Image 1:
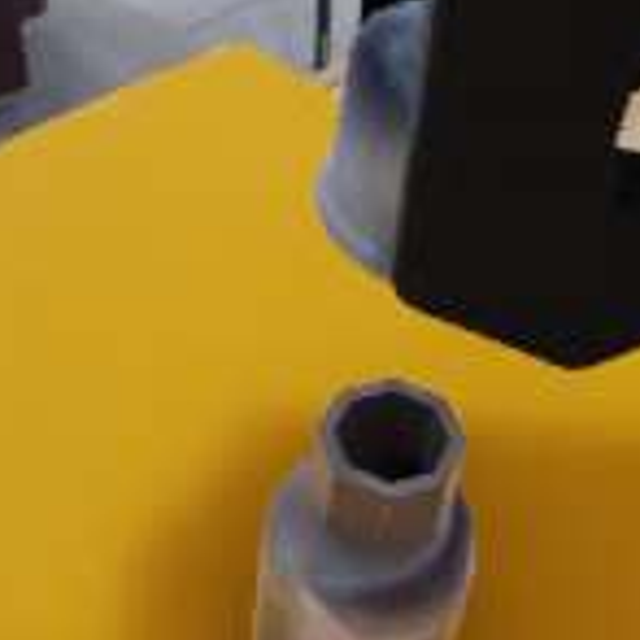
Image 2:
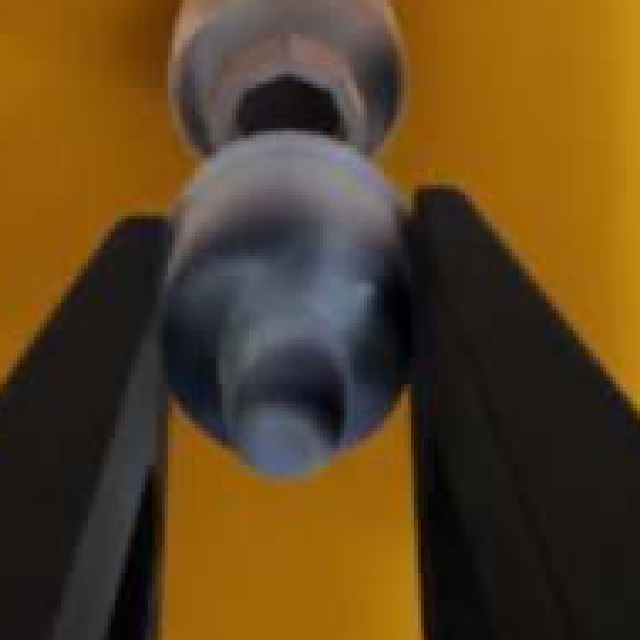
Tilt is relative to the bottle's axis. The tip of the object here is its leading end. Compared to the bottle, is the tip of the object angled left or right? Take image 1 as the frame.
Left.
